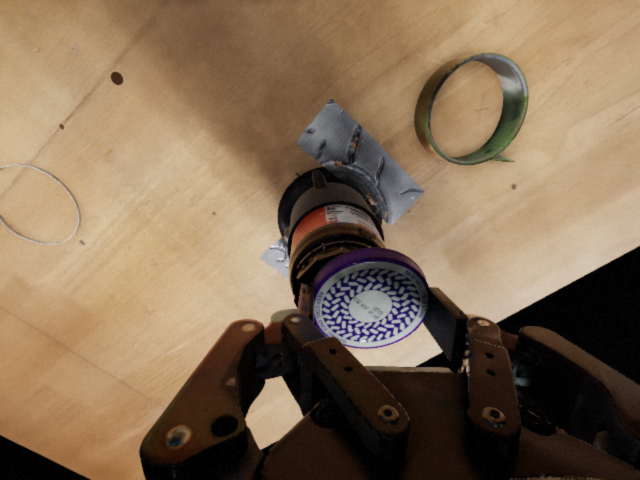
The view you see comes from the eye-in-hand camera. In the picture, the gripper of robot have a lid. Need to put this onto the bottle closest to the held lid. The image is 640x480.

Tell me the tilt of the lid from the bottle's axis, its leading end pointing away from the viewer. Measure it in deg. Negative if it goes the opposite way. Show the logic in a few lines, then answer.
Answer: Leading end at (367, 296)
10 mm back along its center line: (370, 308)
If it were straight, that would be at (371, 307)
The difference has a component of 1.2 px away from the viewer
At about 1.48 px/mm, that's 1.2 / 1.48 = 0.8 mm
Its tail end leans asin(0.8 / 10) = 5° that way, so its leading end points toward the viewer
=> -5
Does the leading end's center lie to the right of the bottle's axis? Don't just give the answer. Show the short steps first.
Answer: Leading end at (367, 296), bottle at (344, 297)
Gap along the axis ≈ 4.7 mm
Pushed straight on, it lands at (366, 292)
Its miss has a component of 22.7 px to the right
Scale that way ≈ 1.69 px/mm
Offset = 22.7 / 1.69 = 13.4 mm
=> yes
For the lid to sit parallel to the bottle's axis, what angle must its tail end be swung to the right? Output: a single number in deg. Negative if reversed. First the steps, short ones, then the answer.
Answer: Leading end at (367, 296)
10 mm back along its center line: (370, 308)
If it were straight, that would be at (371, 307)
The difference has a component of 0.5 px to the left
At about 1.85 px/mm, that's 0.5 / 1.85 = 0.3 mm
Its tail end leans asin(0.3 / 10) = 2° that way, so its leading end points to the right
=> 2
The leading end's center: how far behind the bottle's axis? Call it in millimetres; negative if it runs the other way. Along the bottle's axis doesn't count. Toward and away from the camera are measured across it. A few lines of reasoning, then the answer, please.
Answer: Leading end at (367, 296), bottle at (344, 297)
Gap along the axis ≈ 4.7 mm
Pushed straight on, it lands at (366, 292)
Its miss has a component of 1.1 px toward the viewer
Scale that way ≈ 1.4 px/mm
Offset = 1.1 / 1.4 = 0.8 mm
=> -0.8
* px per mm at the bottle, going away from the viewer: 1.4
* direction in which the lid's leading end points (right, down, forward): [-0.01, -0.49, 0.87]
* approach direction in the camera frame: [-0.02, -0.41, 0.91]
